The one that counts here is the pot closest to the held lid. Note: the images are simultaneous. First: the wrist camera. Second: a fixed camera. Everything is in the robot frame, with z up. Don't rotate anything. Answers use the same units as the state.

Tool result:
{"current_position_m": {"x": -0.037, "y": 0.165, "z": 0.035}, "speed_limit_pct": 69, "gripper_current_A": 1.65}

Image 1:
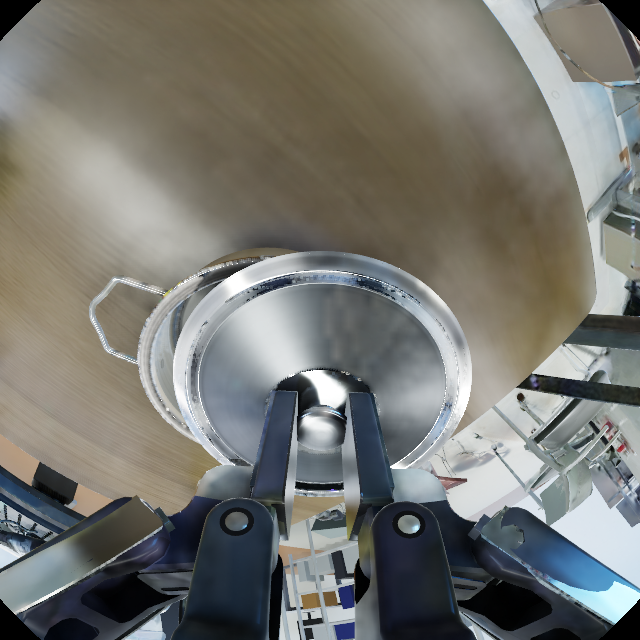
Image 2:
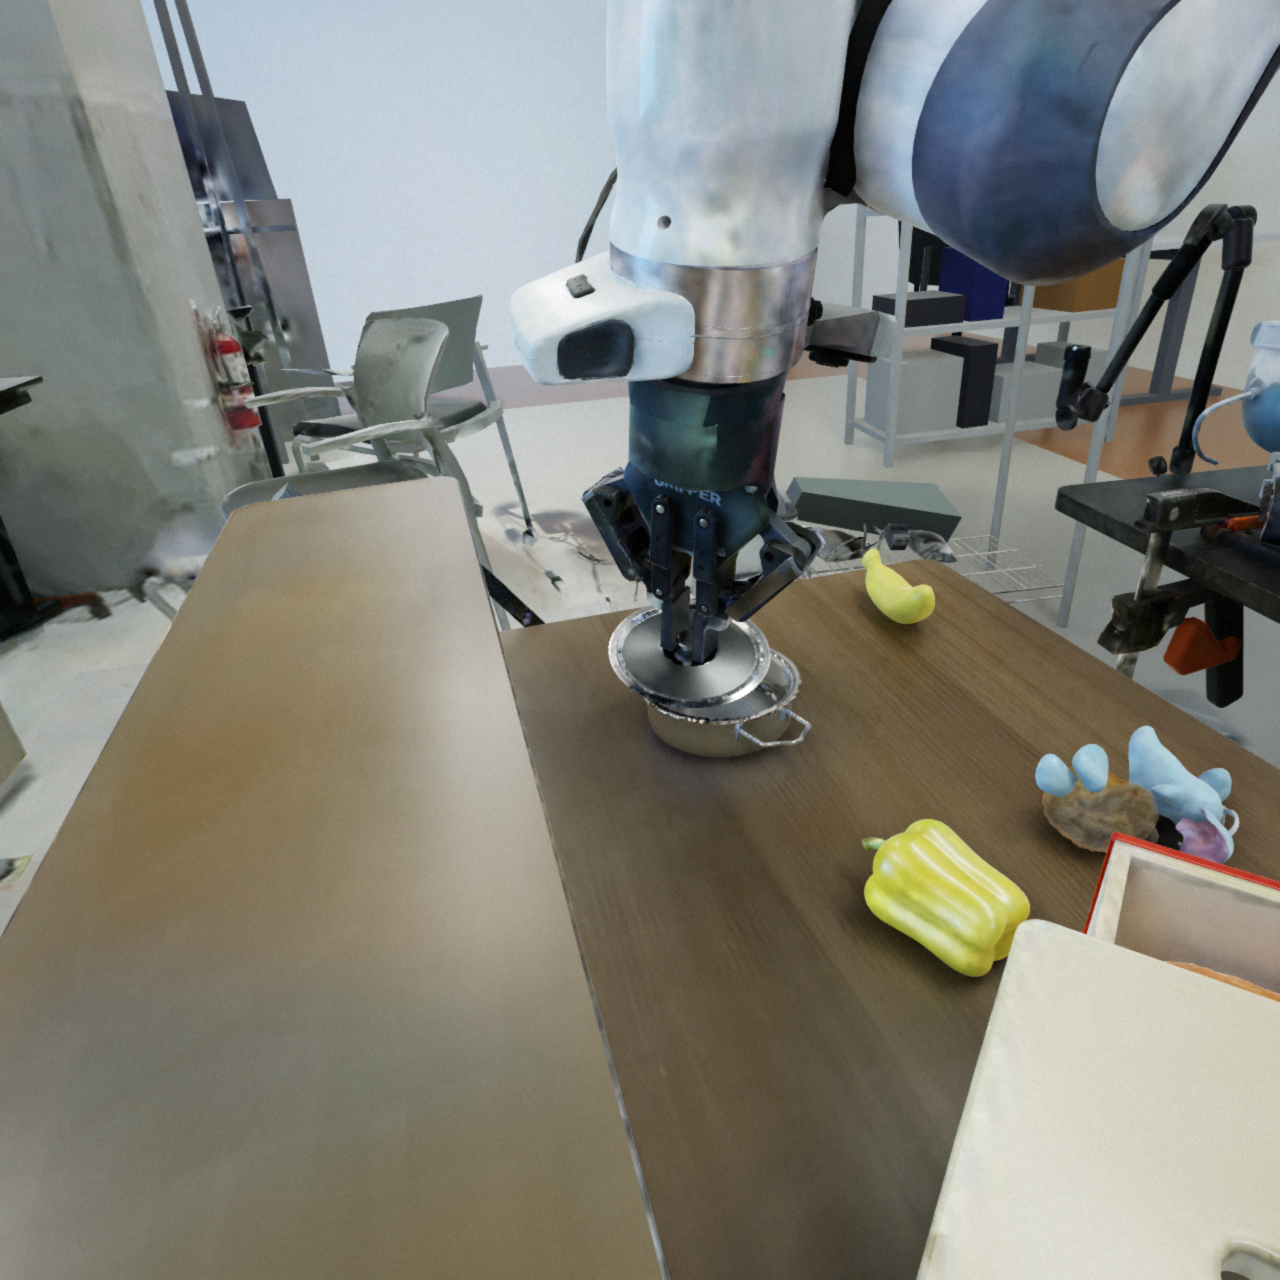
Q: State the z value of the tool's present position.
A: 0.035 m
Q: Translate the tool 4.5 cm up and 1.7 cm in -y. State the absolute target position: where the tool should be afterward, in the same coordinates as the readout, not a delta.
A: {"x": -0.037, "y": 0.148, "z": 0.080}
